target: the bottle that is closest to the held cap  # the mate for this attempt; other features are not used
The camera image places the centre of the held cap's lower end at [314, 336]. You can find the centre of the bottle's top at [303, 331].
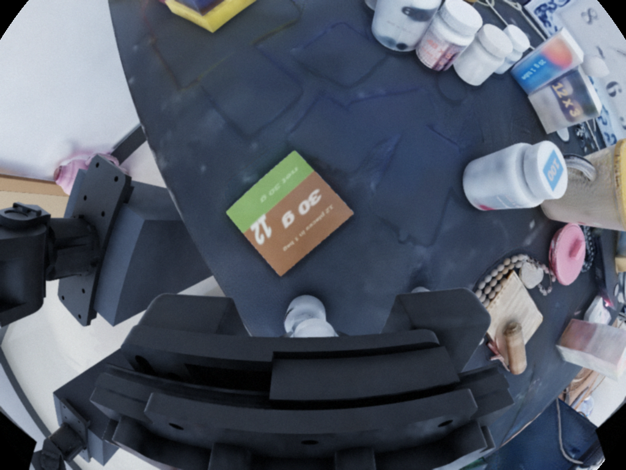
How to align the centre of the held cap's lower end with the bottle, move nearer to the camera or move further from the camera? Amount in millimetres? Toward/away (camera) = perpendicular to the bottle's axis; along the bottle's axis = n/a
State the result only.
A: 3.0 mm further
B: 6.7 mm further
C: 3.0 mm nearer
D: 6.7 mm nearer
A

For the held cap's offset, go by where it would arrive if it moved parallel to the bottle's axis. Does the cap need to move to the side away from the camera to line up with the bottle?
Yes

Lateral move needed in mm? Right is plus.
-7.3 mm

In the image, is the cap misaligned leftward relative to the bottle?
No
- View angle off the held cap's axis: 26°
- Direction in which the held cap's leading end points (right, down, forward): [0.00, -0.05, 1.00]
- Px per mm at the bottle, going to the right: 1.4
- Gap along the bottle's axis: 13.3 mm
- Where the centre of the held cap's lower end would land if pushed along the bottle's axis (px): [314, 328]
